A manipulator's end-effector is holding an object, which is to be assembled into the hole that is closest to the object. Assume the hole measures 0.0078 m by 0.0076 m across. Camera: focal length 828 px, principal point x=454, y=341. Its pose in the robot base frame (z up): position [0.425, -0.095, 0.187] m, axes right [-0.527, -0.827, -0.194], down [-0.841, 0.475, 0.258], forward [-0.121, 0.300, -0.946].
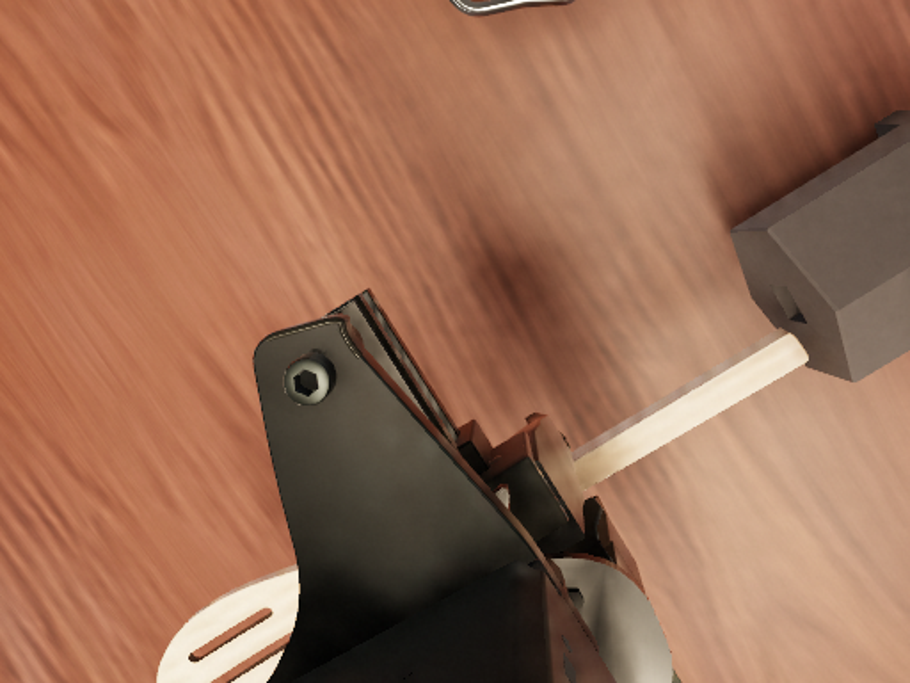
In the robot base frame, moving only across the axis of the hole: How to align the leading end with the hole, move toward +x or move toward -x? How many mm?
+x, 6 mm
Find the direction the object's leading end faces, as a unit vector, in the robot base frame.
[0.03, -0.99, -0.16]
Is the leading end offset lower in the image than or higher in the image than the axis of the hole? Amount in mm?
Lower, 7 mm
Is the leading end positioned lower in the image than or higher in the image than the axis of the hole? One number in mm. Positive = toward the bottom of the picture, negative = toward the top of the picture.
+7
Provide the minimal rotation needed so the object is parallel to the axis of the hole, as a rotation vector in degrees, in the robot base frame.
[6, 0, -2]
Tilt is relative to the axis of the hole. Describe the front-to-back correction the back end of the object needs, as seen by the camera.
Leaning toward the camera
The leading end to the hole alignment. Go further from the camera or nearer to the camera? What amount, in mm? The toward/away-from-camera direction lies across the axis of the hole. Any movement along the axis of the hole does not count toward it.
0 mm
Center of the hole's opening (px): x=788, y=303
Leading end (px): x=797, y=342
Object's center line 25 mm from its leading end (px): x=676, y=414
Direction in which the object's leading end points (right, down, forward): [0.83, -0.53, -0.15]
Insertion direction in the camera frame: [0.85, -0.53, -0.04]
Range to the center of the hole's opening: 16.3 cm
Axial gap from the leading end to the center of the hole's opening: 3 mm
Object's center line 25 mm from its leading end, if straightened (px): x=677, y=414
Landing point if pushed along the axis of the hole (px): x=810, y=334
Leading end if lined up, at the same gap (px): x=775, y=312
